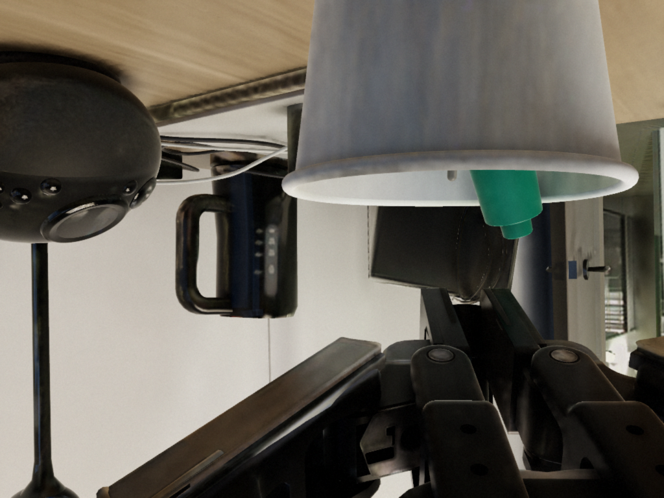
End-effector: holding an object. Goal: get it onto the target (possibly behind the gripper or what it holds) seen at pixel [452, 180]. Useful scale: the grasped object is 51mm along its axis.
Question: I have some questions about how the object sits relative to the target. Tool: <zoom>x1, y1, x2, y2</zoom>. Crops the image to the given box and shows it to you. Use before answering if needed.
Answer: <zoom>380, 170, 580, 370</zoom>
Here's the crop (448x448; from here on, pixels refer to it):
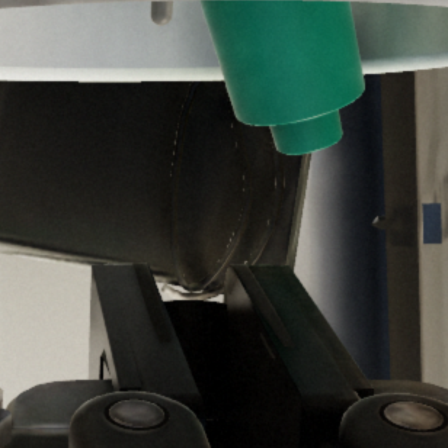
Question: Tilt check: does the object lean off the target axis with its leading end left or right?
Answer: Left
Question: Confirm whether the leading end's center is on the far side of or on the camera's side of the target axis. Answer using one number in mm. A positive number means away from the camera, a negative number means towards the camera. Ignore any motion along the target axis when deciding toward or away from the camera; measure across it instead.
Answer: 4
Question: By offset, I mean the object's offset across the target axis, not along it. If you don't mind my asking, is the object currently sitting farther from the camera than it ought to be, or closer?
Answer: farther
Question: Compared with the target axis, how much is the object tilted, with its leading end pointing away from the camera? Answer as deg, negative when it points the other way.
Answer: 18
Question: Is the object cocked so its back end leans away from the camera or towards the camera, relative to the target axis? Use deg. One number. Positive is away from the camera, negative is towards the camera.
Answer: -18
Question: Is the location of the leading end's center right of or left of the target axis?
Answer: Right
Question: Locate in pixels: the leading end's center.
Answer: (181, 310)
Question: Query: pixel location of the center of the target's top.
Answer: (161, 24)
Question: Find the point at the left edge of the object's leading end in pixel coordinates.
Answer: (131, 312)
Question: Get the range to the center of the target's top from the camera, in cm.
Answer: 16.7 cm
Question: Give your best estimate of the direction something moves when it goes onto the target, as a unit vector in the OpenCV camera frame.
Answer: [-0.02, -1.00, 0.01]
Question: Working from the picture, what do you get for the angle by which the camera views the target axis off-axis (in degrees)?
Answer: 83°
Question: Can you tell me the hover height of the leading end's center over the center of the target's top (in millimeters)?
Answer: 35 mm
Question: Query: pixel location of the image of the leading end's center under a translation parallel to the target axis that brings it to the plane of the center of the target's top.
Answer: (176, 27)
